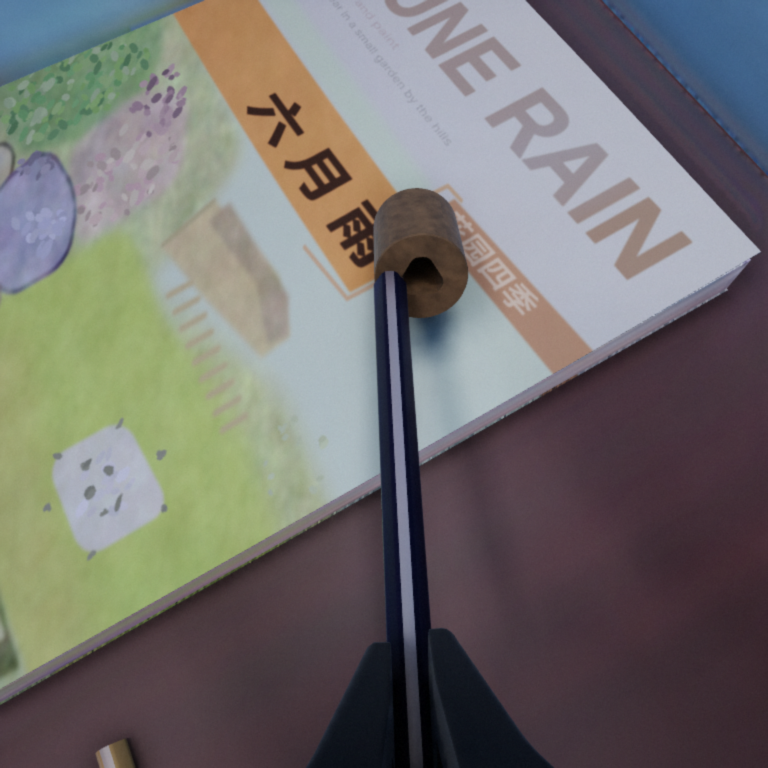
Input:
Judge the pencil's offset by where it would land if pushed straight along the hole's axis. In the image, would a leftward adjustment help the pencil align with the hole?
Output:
No
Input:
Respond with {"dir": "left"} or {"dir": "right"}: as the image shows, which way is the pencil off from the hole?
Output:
{"dir": "left"}
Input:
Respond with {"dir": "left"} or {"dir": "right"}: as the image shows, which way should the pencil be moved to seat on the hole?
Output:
{"dir": "right"}
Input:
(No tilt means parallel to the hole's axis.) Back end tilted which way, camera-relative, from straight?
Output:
Away from the camera.
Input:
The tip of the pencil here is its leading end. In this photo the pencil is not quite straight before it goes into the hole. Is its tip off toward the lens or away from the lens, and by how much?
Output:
Toward the lens, 19.0°
